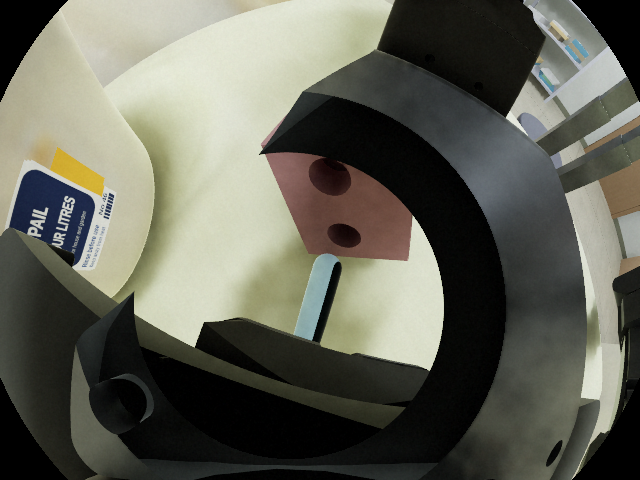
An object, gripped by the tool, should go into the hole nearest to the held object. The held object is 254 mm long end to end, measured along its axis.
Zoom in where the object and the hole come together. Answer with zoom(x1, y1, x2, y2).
zoom(260, 180, 420, 340)
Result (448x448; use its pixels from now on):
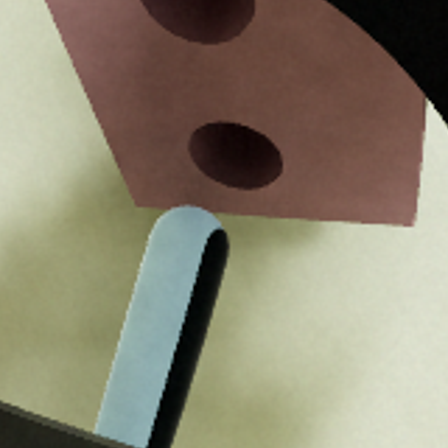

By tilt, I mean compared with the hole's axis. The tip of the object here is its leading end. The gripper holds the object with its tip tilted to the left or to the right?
The tip is tilted to the right.

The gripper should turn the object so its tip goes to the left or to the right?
So the tip goes to the left.

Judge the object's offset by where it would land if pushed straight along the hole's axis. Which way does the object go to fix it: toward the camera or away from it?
Toward the camera, 7 mm.

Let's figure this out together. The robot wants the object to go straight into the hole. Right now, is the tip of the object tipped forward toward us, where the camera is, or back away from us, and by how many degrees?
Forward toward us, 8 degrees.

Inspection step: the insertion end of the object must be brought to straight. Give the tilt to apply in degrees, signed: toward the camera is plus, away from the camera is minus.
-8°
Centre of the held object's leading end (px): (198, 211)
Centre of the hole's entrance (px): (235, 157)
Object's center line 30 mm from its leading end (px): (147, 379)
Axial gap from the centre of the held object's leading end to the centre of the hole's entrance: 8 mm
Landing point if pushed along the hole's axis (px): (208, 176)
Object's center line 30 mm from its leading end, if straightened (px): (153, 374)
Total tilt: 8°
